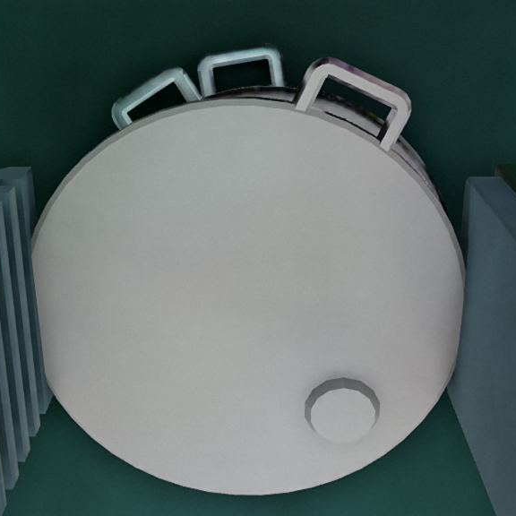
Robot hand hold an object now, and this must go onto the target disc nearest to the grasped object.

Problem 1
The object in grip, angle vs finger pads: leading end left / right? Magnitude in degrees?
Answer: 1° right
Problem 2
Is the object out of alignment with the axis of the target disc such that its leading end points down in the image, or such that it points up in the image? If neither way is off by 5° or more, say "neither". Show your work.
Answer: Leading end at x=254, y=291
10 mm back along its center line: x=250, y=344
If it were straight, that would be at x=252, y=322
The difference has a component of 22.3 px down in the image
At about 11.29 px/mm, that's 22.3 / 11.29 = 2.0 mm
Its rear end leans asin(2.0 / 10) = 12° that way, so its leading end points up in the image
=> up
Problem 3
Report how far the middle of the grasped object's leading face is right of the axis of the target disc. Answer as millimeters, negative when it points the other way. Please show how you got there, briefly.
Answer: Leading end at x=254, y=291, target disc at x=258, y=258
Gap along the axis ≈ 15.3 mm
Pushed straight on, it lands at x=256, y=256
Its miss has a component of 2.0 px left
Scale that way ≈ 8.86 px/mm
Offset = 2.0 / 8.86 = 0.2 mm
=> -0.2
